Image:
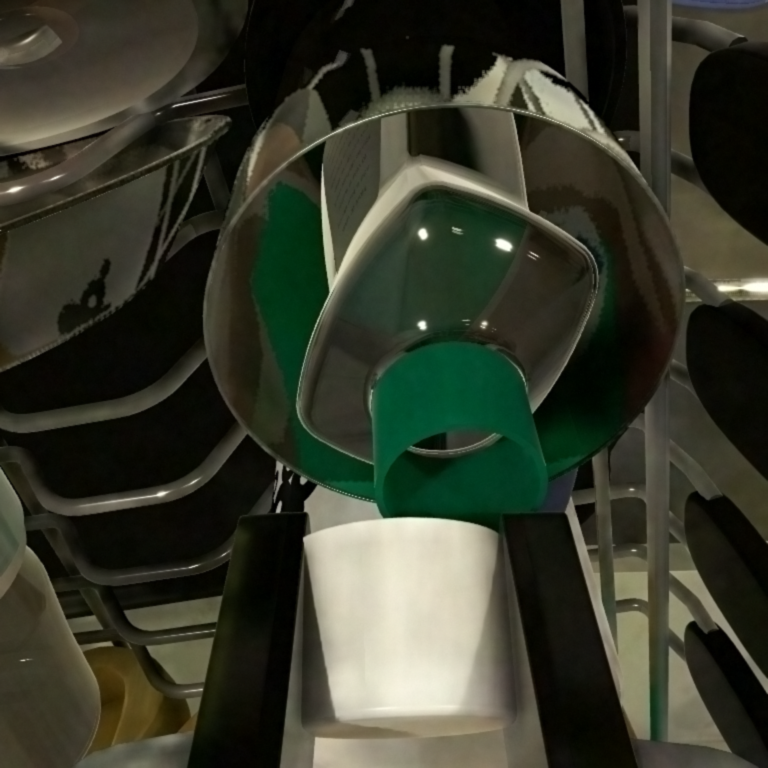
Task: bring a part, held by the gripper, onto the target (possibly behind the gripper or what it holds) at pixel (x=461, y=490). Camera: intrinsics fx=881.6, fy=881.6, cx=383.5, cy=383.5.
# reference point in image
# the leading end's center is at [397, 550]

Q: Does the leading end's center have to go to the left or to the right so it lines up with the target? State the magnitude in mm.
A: 7.7 mm right
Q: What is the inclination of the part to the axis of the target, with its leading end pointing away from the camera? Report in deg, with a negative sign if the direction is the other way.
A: -26
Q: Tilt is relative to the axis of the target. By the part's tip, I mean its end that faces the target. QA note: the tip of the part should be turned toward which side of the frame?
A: Left
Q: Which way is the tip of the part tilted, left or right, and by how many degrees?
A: Right, 2 degrees
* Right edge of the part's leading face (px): [506, 544]
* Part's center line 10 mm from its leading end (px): [402, 645]
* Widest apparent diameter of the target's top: 174 px
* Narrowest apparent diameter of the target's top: 124 px
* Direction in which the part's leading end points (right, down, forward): [-0.04, -0.89, 0.45]
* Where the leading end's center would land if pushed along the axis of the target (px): [394, 493]
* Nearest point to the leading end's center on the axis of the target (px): [469, 547]
